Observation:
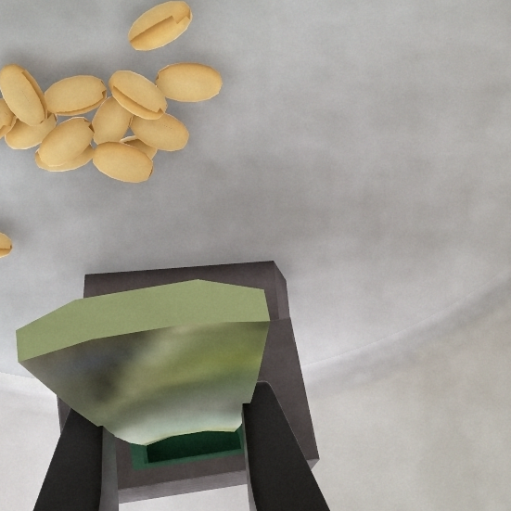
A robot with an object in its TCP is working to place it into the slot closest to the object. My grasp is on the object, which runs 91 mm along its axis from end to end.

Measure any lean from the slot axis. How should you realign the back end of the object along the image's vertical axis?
Tilt it up
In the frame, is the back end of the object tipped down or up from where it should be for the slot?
down
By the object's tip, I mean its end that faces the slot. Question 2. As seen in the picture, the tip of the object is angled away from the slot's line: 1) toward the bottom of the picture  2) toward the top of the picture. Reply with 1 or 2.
2
